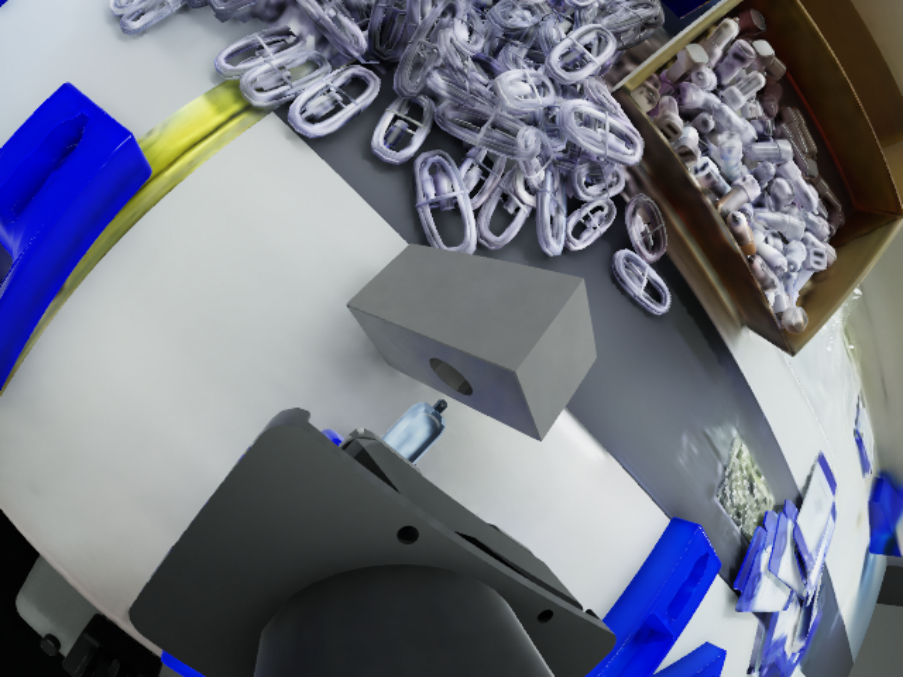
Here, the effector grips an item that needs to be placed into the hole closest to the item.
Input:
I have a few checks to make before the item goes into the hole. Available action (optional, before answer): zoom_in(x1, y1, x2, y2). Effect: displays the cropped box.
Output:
zoom_in(360, 330, 510, 480)
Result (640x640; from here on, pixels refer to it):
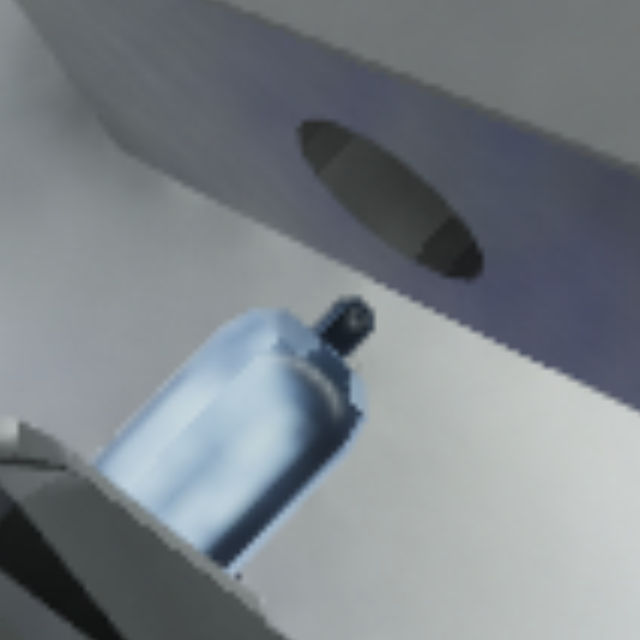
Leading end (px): (366, 304)
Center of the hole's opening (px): (389, 201)
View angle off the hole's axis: 72 deg
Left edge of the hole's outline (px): (297, 125)
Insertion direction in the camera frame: [0.61, -0.69, 0.38]
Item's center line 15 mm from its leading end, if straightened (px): (273, 415)
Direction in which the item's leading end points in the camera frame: [0.69, -0.71, 0.15]

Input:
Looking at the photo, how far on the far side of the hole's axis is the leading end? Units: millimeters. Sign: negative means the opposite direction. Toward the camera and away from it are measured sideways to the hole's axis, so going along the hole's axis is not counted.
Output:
2

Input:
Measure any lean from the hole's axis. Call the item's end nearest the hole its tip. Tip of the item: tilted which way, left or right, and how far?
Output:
4° to the right

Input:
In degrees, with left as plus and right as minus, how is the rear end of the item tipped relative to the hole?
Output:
+4°
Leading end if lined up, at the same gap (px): (332, 268)
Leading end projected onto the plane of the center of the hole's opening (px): (421, 237)
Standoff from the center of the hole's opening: 9 mm

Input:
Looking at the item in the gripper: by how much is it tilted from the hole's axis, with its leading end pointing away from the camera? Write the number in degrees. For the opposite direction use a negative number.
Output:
-13

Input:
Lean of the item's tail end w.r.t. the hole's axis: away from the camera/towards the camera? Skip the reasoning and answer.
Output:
Away

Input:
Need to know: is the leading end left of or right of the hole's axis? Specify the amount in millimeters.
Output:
5 mm right

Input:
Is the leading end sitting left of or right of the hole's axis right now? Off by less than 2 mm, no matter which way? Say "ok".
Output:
Right
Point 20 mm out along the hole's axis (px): (265, 347)
